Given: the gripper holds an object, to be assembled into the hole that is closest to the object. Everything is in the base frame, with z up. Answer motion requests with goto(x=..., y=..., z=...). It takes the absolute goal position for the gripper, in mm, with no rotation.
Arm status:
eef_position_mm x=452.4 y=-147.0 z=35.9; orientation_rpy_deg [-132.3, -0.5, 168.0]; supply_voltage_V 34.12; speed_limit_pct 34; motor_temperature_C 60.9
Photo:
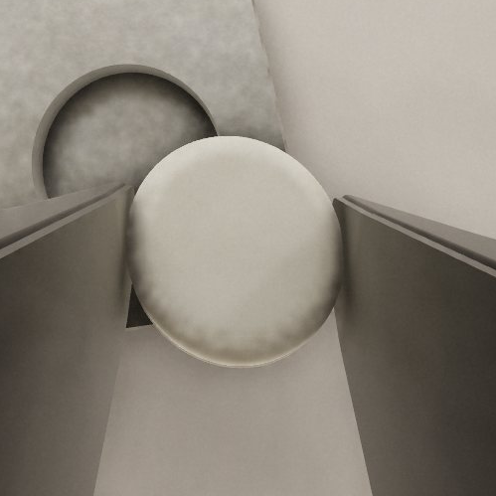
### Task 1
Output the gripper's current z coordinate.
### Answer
35.9

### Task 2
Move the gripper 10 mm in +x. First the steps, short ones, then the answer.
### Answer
Now at x=452.4 y=-147.0 z=35.9
Move by x=10.0 y=0.0 z=0.0
x: 452.4 + 10.0 = 462.4
y: -147.0 + 0.0 = -147.0
z: 35.9 + 0.0 = 35.9
So: goto(x=462.4, y=-147.0, z=35.9)
